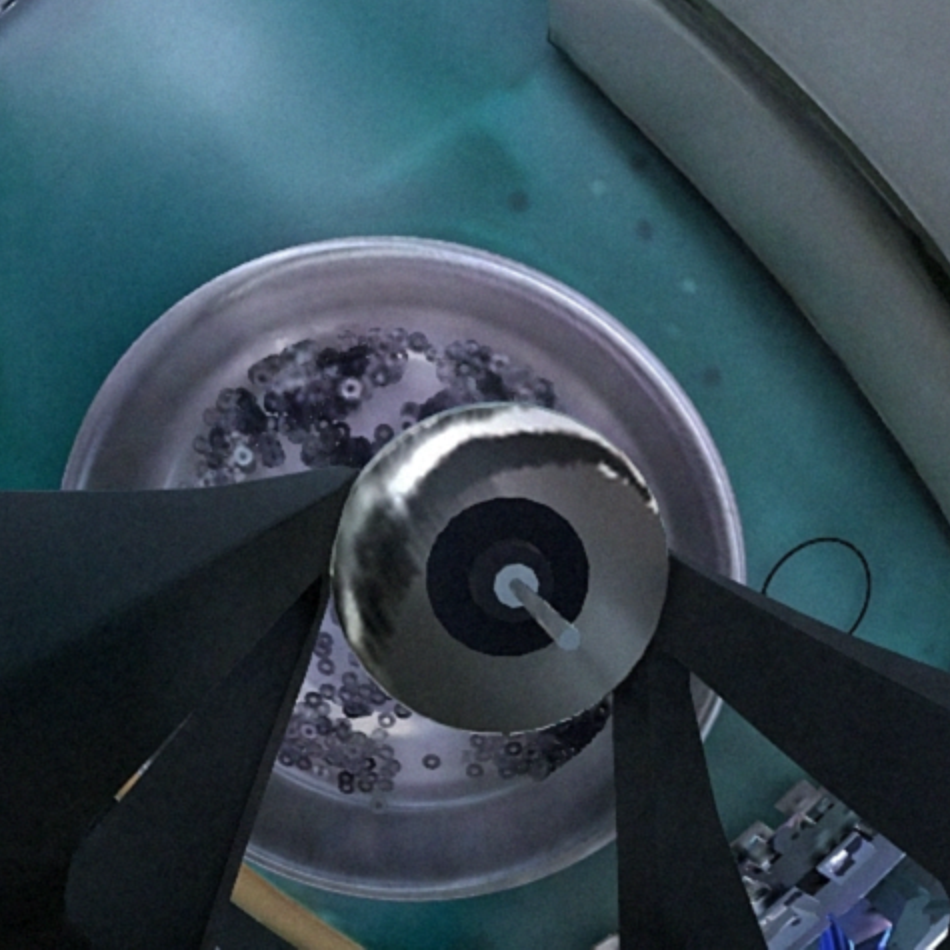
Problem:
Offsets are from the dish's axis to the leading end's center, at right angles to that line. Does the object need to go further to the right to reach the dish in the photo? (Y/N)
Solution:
N

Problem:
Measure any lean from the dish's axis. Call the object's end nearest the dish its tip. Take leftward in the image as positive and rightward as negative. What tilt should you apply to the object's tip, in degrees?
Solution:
-4°

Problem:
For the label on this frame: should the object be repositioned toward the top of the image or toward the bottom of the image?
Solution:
Bottom

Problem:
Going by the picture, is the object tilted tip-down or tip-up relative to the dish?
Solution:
tip-down

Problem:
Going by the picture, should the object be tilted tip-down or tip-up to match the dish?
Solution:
tip-up

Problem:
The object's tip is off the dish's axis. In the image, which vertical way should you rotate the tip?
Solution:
Up
